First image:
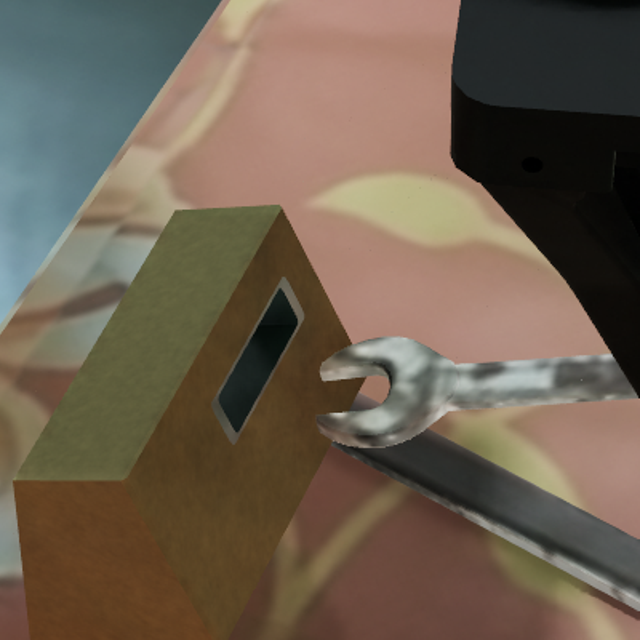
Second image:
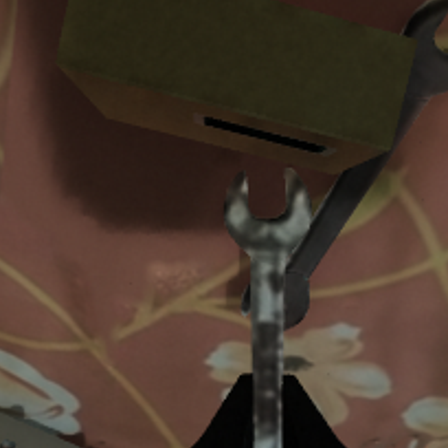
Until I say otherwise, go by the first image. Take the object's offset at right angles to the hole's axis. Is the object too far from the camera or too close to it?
Too far from the camera, by 9.3 mm.
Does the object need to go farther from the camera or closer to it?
Closer to the camera, by 9.3 mm.
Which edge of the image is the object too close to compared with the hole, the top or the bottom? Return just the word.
bottom
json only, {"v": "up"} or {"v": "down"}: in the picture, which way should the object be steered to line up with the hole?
{"v": "up"}
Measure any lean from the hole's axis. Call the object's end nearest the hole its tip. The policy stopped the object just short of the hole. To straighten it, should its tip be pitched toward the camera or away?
Its tip should be pitched away from the camera.
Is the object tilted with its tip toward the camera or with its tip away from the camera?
It's tilted 17.2° with its tip toward the camera.
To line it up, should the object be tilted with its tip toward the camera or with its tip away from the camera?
Tilt it 17.2° with its tip away from the camera.
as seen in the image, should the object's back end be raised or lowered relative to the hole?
it should be lowered.
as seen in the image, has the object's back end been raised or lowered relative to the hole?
it's been raised.
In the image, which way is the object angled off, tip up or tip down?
Tip down
